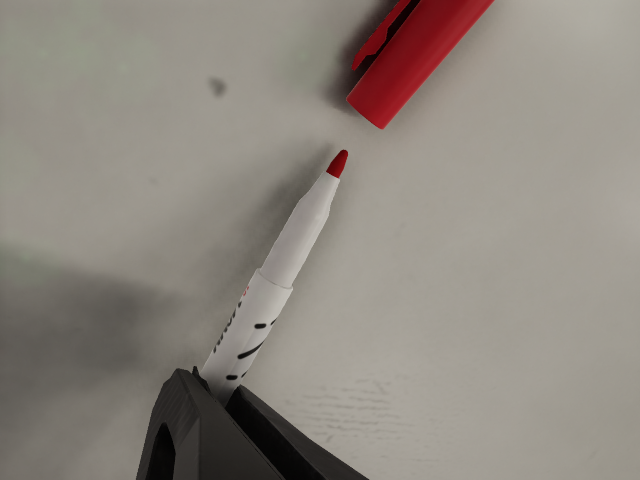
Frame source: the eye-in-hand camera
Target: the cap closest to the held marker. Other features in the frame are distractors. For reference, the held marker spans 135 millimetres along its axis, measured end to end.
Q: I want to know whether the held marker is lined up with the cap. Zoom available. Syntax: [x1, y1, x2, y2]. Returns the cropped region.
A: [220, 60, 410, 250]
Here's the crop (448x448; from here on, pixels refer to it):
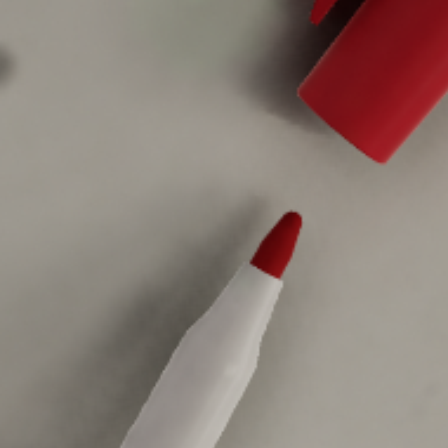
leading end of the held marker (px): (297,212)
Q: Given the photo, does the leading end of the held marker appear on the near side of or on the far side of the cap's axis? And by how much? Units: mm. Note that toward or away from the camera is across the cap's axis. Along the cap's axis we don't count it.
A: Can't tell exactly from this view: somewhere between 4.0 mm to the near side and 9.0 mm to the far side. I'd look again from closer, or from another side.
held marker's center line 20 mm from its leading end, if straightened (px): (173,362)
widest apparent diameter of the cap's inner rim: 100 px
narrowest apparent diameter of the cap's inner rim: 8 px
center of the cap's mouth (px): (339,129)
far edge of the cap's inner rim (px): (342,126)
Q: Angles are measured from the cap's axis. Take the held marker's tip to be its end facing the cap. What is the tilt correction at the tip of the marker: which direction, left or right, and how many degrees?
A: Right, 11°
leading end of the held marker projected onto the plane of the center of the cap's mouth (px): (356,139)
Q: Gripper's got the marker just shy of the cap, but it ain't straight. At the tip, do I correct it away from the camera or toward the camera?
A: Toward
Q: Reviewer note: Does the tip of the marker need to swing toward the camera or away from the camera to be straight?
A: The tip needs to swing 8° toward the camera.
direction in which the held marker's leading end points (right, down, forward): [0.48, -0.86, -0.16]
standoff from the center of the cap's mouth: 9.0 mm
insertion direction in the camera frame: [0.62, -0.73, -0.28]
